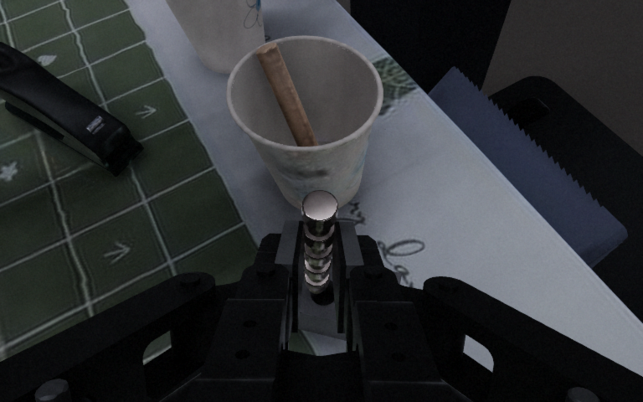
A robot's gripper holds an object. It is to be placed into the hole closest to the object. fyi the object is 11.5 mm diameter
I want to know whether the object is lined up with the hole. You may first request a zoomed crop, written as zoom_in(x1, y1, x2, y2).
zoom_in(250, 240, 350, 340)
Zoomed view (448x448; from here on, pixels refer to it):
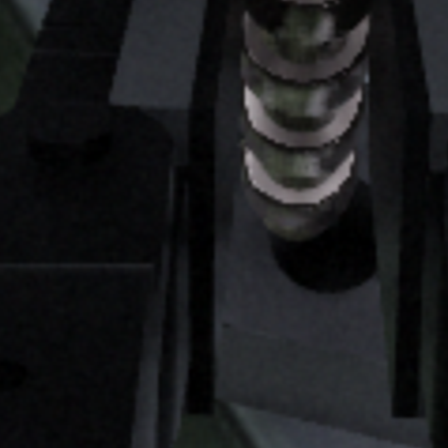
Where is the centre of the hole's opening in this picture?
(330, 231)
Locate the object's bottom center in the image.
(297, 205)
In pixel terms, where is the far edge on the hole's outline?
(316, 174)
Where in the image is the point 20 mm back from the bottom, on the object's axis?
(300, 137)
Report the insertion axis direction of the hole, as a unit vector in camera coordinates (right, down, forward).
[0.07, 0.49, 0.87]
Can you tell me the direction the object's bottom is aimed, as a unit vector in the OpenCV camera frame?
[-0.02, 0.49, 0.87]
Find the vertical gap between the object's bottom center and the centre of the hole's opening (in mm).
2.5
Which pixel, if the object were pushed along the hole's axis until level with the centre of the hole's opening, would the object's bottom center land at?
(299, 212)
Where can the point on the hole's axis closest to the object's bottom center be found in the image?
(328, 224)
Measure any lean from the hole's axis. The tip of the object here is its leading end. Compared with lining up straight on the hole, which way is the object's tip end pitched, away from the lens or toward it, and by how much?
Away from the lens, 2°
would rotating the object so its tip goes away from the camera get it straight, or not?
no
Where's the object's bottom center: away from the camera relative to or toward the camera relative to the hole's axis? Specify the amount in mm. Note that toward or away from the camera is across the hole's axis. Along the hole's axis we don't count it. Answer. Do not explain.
2.8 mm away
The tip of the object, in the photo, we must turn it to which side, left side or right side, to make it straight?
right
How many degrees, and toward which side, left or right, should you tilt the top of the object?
5 degrees, left
